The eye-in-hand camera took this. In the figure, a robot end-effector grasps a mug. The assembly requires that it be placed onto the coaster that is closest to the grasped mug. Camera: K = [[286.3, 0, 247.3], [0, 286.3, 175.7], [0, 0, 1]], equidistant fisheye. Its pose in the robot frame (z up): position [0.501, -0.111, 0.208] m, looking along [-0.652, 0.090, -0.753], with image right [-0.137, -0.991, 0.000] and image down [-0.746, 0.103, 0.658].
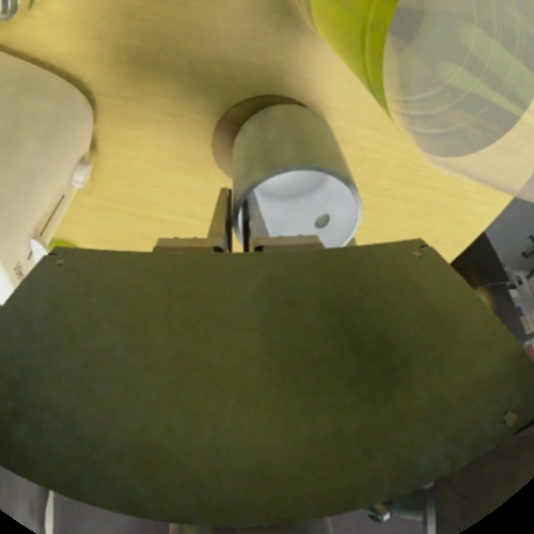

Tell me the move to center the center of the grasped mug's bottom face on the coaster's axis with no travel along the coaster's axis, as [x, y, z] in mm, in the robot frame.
[-0.7, 13.6, 0.0]

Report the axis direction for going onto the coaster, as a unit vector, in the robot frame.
[0.00, 0.00, -1.00]

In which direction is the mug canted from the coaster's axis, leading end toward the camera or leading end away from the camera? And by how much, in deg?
away, 10 degrees

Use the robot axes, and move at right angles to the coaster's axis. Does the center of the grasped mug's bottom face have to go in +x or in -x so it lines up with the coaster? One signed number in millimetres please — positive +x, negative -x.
-0.7

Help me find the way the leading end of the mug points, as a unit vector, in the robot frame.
[-0.17, 0.00, -0.98]

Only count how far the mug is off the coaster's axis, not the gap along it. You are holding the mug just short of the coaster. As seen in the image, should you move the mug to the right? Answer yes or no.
No

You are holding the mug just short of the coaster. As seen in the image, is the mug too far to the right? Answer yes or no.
Yes

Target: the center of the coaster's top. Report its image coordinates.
(269, 148)

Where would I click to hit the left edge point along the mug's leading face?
(234, 161)

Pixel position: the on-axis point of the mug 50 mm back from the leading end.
(292, 186)

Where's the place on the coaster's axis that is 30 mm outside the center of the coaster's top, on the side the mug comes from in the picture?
(271, 170)

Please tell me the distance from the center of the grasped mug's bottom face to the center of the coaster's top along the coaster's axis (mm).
11.6 mm

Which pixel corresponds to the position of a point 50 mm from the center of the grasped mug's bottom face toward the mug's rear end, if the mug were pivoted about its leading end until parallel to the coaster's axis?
(292, 196)

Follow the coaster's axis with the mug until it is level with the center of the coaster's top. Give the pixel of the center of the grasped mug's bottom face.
(284, 146)

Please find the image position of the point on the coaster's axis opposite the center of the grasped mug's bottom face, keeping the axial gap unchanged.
(270, 156)

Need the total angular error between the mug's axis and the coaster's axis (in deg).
10 degrees
